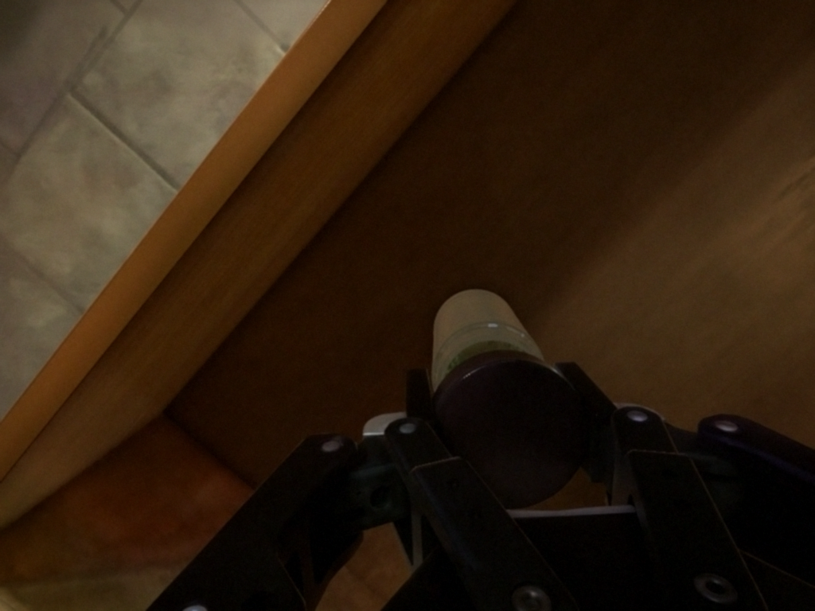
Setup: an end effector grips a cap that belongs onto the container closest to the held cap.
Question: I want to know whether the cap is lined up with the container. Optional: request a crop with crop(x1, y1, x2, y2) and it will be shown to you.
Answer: crop(360, 320, 610, 570)
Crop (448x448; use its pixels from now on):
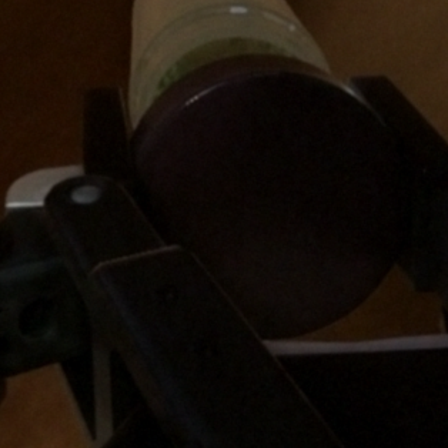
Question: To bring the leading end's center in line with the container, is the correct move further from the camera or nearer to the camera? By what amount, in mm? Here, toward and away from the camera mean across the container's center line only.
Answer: nearer, 2 mm
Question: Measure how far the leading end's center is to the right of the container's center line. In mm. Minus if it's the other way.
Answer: 0
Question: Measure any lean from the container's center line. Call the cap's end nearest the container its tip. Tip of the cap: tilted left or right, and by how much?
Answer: Left by 5°
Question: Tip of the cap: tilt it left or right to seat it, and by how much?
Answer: Right by 5°
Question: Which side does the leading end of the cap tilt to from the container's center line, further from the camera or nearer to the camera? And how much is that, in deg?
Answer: further, 1°
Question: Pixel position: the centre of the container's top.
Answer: x=237, y=123
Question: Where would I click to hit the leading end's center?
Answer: x=253, y=181
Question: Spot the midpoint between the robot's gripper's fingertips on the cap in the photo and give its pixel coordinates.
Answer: x=231, y=126
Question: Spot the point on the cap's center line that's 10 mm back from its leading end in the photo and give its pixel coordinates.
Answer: x=266, y=206
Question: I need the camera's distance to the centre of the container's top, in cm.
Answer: 17.5 cm
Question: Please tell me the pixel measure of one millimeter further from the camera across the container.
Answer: 5.0
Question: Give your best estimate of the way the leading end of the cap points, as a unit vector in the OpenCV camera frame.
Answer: [-0.02, -0.15, 0.99]
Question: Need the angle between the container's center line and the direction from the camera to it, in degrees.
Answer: 21°
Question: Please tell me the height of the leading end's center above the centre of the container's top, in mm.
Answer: 22 mm
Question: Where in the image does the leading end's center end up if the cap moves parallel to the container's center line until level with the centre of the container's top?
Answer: x=240, y=133
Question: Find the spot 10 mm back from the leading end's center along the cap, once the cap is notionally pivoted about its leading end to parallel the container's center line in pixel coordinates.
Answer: x=261, y=208
